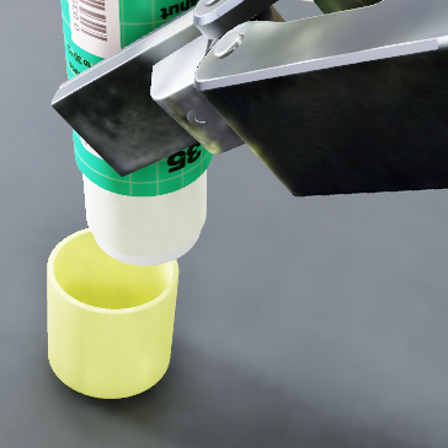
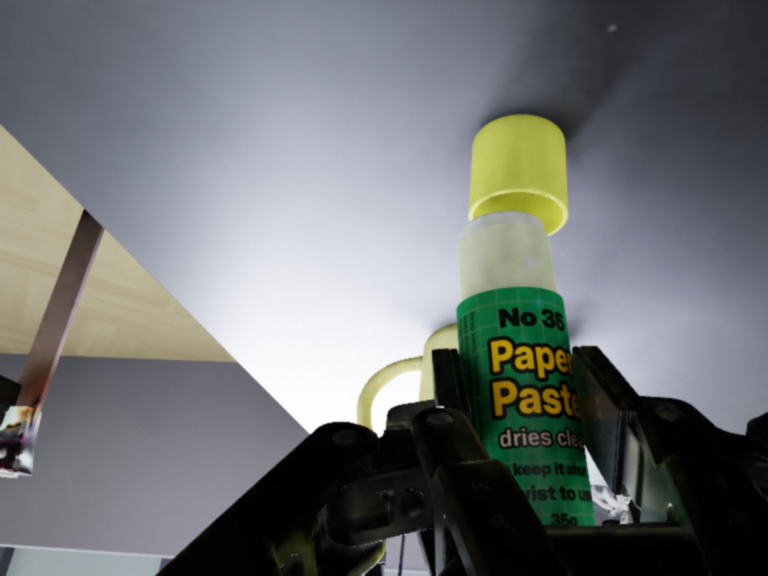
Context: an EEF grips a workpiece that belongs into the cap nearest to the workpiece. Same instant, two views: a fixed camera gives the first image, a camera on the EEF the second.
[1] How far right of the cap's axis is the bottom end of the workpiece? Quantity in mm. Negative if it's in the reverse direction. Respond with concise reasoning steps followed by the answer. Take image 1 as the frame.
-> Leading end at [146, 227], cap at [113, 267]
Gap along the axis ≈ 9.0 mm
Pushed straight in, it lands at [144, 257]
Its miss has a component of 31.1 px right
Scale that way ≈ 4.3 px/mm
Offset = 31.1 / 4.3 = 7.2 mm
Answer: 7.2
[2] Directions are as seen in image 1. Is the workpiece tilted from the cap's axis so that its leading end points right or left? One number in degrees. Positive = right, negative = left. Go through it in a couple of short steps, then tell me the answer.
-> Leading end at [146, 227]
50 mm back along its center line: [140, 54]
If it were straight, that would be at [159, 40]
The difference has a component of 18.3 px left
At about 4.97 px/mm, that's 18.3 / 4.97 = 3.7 mm
Its tail end leans asin(3.7 / 50) = 4° that way, so its leading end points right
Answer: 4
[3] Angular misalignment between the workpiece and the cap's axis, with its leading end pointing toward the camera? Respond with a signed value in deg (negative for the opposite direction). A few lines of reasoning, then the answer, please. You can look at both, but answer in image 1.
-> If it were straight, the workpiece would be seen about 50° from end-on
It's seen about 44° from end-on
Its tail end leans 50 - 44 = 6° toward the camera, so its leading end points away from the camera
Answer: -6
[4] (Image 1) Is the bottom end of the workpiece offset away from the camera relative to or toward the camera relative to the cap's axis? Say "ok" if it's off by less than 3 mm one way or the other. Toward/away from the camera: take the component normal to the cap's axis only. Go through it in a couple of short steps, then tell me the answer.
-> Image 1: leading end at [146, 227], cap at [113, 267]
Image 2: leading end at [500, 230], cap at [517, 217]
Let g be the gap along the axis, d the offset away from image 1's camera, and s the offset to the right in image 1
s ≈ 7.2 mm
In image 1 it looks 9.5 mm out along the axis: 0.74 g + 0.67 d - 0.01 s = 9.5
In image 2 it looks -4.8 mm across the axis (right is positive): -1.0 d - 0.07 s = -4.8
Solving: g = 9.0 mm, d = 4.3 mm
Answer: away
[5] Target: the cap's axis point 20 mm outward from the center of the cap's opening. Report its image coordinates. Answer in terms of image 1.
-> [116, 200]
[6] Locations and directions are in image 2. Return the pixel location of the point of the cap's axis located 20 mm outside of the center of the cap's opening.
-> [517, 274]
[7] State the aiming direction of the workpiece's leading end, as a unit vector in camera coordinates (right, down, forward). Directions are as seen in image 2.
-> [-0.02, -0.92, 0.40]
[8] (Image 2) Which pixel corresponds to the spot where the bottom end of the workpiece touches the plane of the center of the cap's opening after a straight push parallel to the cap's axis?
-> [501, 205]
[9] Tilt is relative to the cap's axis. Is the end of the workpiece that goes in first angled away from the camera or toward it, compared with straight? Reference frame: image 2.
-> toward
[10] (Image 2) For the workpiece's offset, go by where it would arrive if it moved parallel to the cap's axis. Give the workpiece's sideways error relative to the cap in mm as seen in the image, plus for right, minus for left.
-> -4.9 mm
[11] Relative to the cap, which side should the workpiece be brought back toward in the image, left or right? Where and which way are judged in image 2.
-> Right
